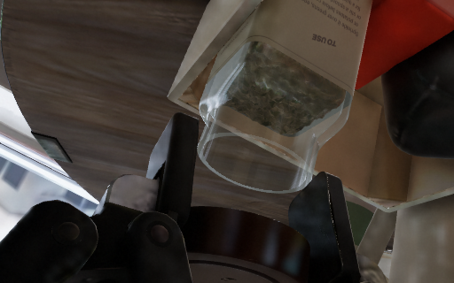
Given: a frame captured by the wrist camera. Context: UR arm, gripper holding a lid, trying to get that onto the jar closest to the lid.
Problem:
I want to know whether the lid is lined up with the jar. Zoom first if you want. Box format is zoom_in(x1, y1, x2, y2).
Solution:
zoom_in(130, 3, 410, 283)
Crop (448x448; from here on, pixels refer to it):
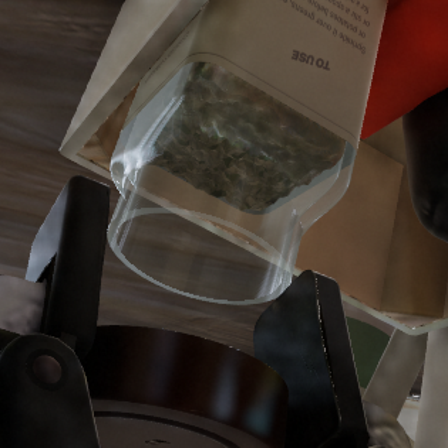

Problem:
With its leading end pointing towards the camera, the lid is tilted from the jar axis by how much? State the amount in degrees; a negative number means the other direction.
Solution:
-1.8

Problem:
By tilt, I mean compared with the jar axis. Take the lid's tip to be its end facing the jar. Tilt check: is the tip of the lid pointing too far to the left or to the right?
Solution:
left

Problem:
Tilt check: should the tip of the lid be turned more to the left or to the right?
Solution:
right

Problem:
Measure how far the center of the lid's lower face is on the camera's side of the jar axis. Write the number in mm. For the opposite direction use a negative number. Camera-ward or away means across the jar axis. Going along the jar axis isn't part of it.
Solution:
6

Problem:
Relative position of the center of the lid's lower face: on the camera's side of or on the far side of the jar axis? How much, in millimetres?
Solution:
Camera's side, 6 mm

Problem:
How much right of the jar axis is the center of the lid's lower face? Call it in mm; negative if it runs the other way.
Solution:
0

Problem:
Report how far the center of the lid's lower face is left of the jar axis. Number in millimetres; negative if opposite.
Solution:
0
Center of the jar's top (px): [197, 260]
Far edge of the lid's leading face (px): [154, 411]
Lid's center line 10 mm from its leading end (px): [155, 430]
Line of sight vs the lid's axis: 70.7°
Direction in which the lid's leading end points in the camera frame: [0.17, -0.85, 0.50]
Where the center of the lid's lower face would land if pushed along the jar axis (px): [203, 248]
